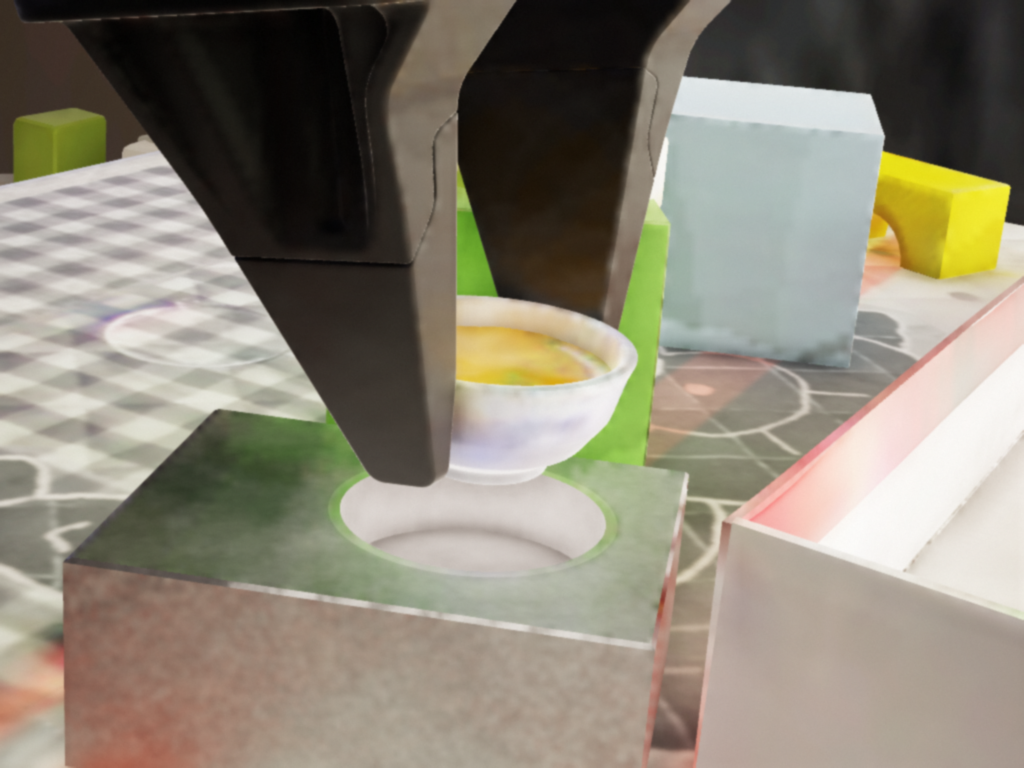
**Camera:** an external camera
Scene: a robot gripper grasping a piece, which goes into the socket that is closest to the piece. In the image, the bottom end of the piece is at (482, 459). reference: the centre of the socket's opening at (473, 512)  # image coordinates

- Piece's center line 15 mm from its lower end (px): (491, 364)
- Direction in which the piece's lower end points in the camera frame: [-0.09, 0.94, 0.34]
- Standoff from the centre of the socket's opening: 0.0057 m
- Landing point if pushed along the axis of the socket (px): (480, 495)
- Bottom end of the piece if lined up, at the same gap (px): (476, 476)
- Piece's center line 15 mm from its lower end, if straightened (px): (490, 363)
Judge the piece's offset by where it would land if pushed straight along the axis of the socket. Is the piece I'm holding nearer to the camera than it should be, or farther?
It's farther than it should be.
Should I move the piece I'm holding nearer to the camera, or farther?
I should move it nearer.
